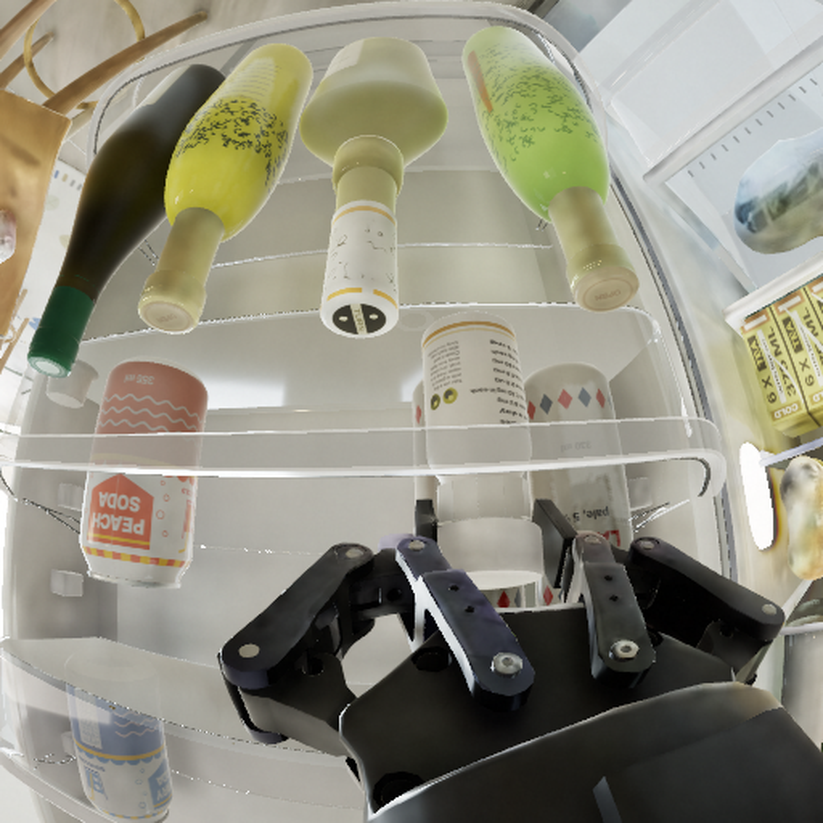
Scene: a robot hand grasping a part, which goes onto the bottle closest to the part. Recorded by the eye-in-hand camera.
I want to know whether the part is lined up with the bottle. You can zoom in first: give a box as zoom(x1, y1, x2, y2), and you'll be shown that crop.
zoom(430, 460, 600, 630)
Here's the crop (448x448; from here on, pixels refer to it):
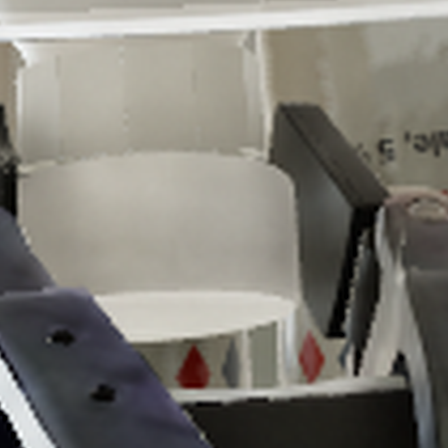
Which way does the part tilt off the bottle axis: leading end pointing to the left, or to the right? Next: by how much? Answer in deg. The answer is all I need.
0.5° right
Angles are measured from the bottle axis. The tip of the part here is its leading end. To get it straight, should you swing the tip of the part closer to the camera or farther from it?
closer
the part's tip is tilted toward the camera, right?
no
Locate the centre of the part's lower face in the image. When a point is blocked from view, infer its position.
(144, 198)
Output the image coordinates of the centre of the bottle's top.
(142, 164)
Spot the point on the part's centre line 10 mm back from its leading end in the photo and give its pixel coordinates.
(147, 263)
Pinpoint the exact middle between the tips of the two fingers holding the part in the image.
(133, 160)
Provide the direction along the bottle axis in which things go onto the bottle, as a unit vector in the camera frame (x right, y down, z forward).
[-0.02, -0.94, 0.35]
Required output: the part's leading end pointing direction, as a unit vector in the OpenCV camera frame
[0.03, -0.83, 0.55]
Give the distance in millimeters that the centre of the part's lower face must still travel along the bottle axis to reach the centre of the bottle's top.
5.5 mm
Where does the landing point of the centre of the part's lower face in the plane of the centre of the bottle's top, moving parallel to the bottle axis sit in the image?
(142, 162)
